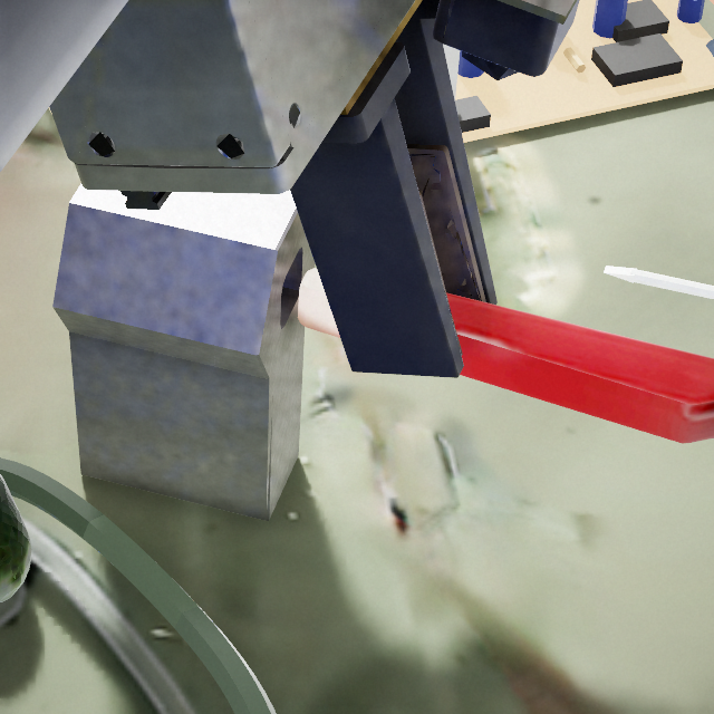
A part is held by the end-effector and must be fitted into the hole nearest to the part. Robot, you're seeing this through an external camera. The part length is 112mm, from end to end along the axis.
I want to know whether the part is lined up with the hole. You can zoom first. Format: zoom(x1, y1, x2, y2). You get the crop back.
zoom(160, 90, 470, 400)
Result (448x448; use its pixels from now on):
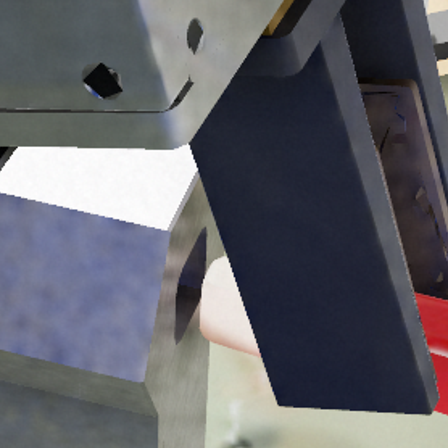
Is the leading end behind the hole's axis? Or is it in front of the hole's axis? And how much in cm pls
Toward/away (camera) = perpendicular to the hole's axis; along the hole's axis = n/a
0.9 cm behind
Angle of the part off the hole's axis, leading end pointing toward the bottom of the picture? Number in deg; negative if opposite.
-1
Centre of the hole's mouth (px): (190, 285)
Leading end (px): (203, 294)
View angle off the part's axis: 78 degrees
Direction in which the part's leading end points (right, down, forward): [-0.95, -0.25, 0.18]
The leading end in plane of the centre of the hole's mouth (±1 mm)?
Yes
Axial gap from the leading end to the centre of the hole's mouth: 0.0 cm
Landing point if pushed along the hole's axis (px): (201, 294)
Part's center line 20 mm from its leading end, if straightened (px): (325, 323)
